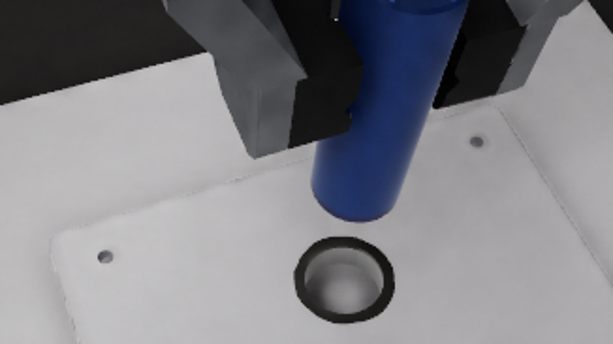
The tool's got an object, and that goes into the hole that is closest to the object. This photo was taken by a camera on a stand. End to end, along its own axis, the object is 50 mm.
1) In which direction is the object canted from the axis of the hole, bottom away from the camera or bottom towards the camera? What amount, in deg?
away, 3°
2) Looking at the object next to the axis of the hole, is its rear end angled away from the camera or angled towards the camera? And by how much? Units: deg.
towards, 3°
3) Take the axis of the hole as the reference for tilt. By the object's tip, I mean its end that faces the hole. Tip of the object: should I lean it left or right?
Right.
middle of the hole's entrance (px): [344, 278]
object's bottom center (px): [355, 185]
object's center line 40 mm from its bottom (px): [398, 20]
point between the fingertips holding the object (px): [367, 94]
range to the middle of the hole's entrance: 17.4 cm
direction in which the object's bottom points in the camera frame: [-0.14, 0.38, 0.91]
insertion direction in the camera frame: [-0.07, 0.44, 0.90]
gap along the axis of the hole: 33.1 mm
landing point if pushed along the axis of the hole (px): [344, 277]
